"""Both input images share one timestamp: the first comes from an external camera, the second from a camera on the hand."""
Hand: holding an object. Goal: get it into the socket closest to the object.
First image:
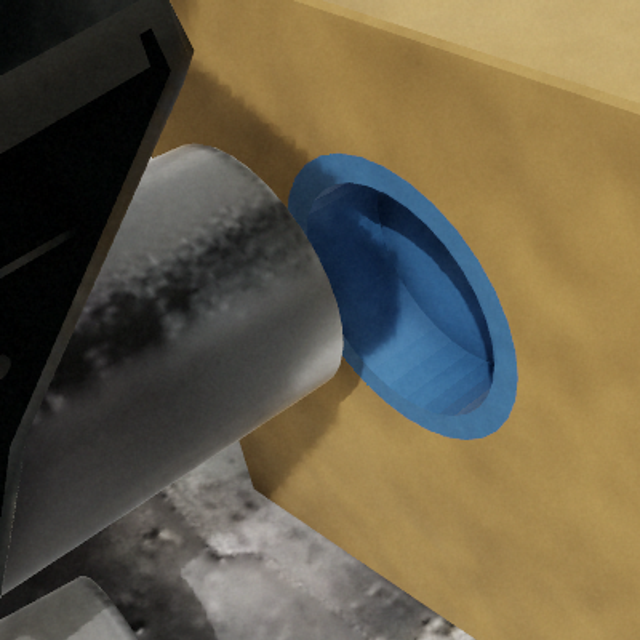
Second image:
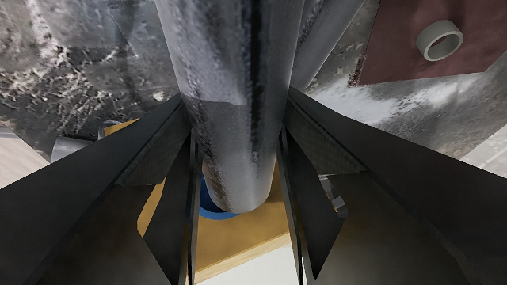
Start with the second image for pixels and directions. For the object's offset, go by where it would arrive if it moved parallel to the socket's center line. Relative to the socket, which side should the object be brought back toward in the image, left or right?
Left
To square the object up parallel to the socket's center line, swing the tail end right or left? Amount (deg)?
1° left
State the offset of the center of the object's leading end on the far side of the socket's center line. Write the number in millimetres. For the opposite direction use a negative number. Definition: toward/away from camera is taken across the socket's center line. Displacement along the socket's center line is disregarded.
-8.3
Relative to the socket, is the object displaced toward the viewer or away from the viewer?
Toward the viewer
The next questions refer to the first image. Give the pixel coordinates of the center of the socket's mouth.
[396, 304]
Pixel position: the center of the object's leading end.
[253, 268]
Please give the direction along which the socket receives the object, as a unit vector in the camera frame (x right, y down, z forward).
[0.61, -0.50, 0.62]
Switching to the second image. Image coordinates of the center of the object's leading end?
[239, 183]
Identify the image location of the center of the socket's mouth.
[220, 183]
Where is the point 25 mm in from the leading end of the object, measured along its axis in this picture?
[238, 157]
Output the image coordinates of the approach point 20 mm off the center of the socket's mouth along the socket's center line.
[217, 166]
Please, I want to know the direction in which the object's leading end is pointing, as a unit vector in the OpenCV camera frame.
[-0.02, 0.56, 0.83]
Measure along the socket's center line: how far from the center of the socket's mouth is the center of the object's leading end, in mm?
14.0 mm
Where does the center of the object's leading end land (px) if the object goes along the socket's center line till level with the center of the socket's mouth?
[240, 194]
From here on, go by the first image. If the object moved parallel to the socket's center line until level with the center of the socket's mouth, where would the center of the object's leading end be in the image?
[343, 218]
